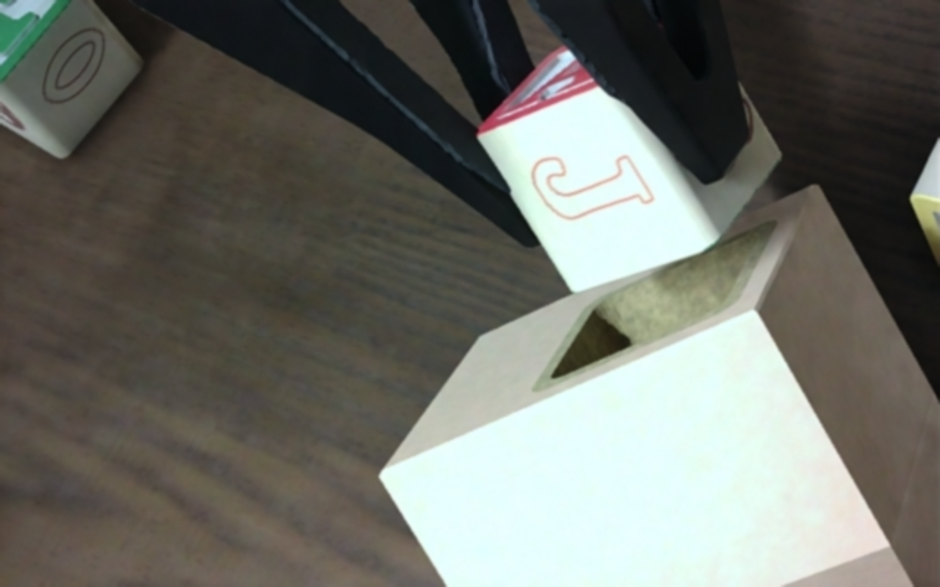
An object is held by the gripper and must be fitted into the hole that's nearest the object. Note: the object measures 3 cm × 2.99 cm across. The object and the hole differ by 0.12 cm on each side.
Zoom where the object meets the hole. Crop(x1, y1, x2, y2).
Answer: crop(390, 0, 940, 550)
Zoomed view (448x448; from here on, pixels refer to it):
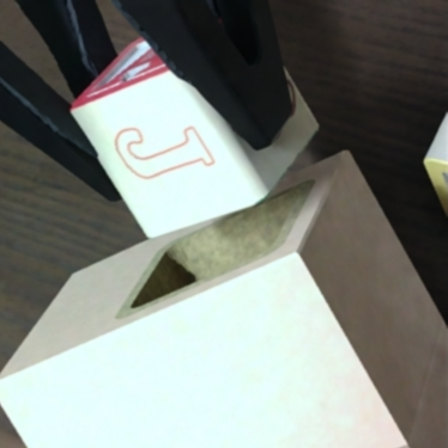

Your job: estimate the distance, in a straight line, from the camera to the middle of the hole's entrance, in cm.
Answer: 36.5 cm

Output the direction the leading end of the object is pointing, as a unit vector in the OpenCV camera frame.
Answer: [0.52, 0.81, 0.27]

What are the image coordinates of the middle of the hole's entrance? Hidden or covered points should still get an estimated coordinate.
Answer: (216, 247)

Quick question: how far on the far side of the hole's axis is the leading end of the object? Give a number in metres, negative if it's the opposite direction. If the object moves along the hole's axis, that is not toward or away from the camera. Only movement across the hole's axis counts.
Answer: -0.0008

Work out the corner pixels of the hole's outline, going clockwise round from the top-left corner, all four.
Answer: (168, 246), (303, 185), (271, 249), (126, 312)

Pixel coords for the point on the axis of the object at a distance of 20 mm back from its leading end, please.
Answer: (181, 97)

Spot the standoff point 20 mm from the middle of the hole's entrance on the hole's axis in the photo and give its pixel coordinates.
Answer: (166, 161)

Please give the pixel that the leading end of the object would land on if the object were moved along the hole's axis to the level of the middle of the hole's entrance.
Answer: (258, 225)

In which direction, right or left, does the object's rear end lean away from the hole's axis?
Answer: left

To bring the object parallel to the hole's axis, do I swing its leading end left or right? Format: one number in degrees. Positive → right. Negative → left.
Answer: -2

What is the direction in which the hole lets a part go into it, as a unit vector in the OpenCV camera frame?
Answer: [0.50, 0.84, 0.20]

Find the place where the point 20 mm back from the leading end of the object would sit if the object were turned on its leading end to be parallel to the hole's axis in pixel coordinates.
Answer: (183, 94)

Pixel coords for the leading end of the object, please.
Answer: (234, 182)

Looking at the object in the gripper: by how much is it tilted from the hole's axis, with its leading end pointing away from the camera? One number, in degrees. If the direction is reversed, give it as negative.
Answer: +4

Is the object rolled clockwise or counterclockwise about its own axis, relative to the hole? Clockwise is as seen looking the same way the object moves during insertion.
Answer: clockwise

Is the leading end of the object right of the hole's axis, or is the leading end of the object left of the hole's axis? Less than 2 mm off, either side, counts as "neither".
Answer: right

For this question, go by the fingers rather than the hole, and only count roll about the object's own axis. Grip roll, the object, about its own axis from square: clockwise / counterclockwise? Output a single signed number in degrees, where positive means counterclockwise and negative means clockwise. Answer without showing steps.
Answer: -6
